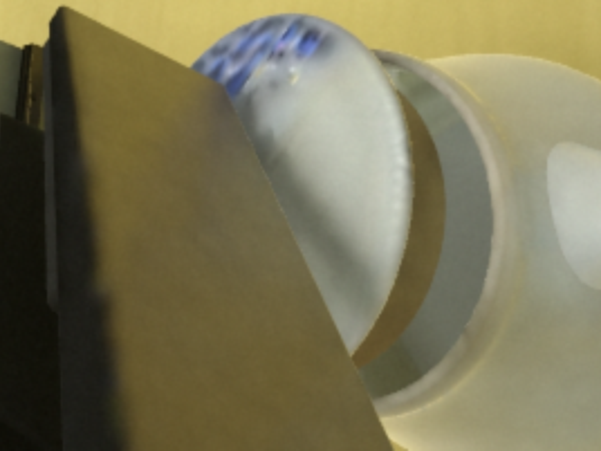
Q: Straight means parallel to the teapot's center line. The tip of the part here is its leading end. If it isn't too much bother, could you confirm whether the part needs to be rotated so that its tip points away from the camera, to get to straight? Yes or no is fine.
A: Yes
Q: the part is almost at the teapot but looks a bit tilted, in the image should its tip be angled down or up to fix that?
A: its tip should be angled up.
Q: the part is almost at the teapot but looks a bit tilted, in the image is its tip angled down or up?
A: its tip is angled down.
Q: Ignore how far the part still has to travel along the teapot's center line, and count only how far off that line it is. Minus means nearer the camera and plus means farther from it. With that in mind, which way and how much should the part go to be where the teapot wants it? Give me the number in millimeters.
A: -1.0 mm
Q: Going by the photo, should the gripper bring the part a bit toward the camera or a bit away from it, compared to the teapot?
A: A bit toward the camera, 1.0 mm.
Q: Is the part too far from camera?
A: Yes
